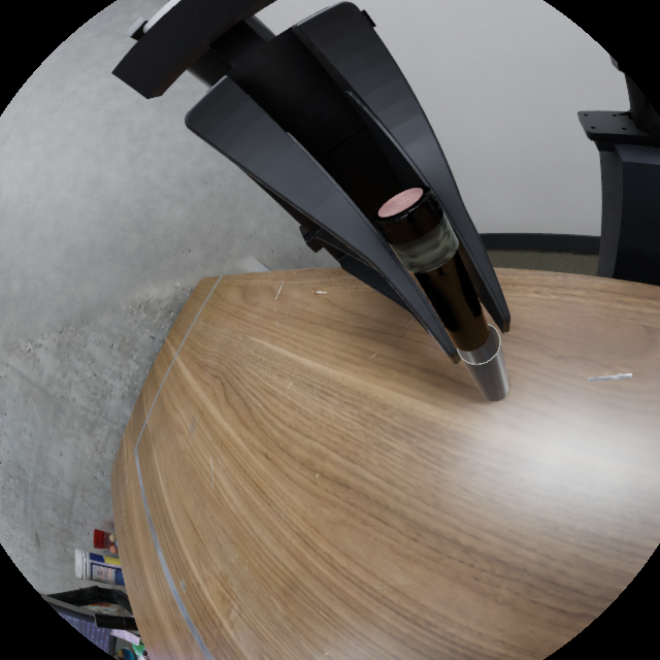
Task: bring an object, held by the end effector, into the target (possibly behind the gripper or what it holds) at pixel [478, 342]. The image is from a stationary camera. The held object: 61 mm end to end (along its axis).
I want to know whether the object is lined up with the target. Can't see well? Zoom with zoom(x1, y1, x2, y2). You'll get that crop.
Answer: zoom(380, 200, 590, 410)
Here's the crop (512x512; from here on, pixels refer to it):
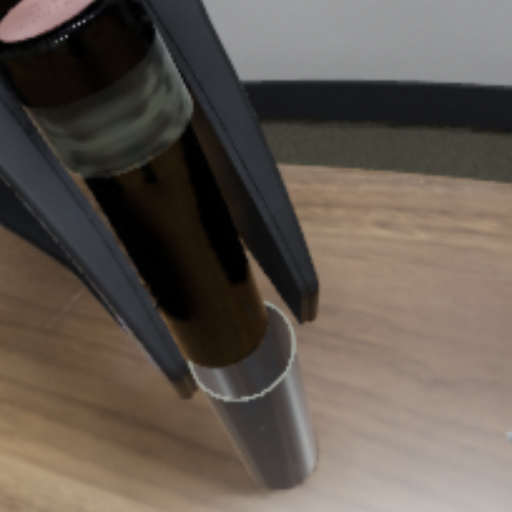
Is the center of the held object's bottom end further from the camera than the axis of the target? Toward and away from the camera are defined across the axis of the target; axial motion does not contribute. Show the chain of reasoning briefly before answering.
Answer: Leading end at (223, 329), target at (240, 347)
Gap along the axis ≈ 3.8 mm
Pushed straight in, it lands at (227, 339)
Its miss has a component of 12.3 px further from the camera
Scale that way ≈ 5.21 px/mm
Offset = 12.3 / 5.21 = 2.4 mm
So: yes
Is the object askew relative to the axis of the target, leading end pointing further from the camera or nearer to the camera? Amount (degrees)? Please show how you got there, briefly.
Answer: If it were straight, the object would be seen about 31° from end-on
It's seen about 41° from end-on
Its upper end leans 41 - 31 = 10° further from the camera, so its leading end points nearer to the camera
So: nearer, 10°
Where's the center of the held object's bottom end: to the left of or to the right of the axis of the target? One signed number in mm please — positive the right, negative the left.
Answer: -1.5
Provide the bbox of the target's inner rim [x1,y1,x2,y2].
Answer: [190, 300, 291, 397]
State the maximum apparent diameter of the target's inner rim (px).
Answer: 104 px
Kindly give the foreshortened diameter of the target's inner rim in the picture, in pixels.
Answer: 93 px
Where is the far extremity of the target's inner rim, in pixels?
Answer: (222, 305)
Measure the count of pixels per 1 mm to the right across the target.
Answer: 5.9
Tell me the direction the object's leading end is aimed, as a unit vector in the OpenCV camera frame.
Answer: [0.61, 0.61, 0.51]
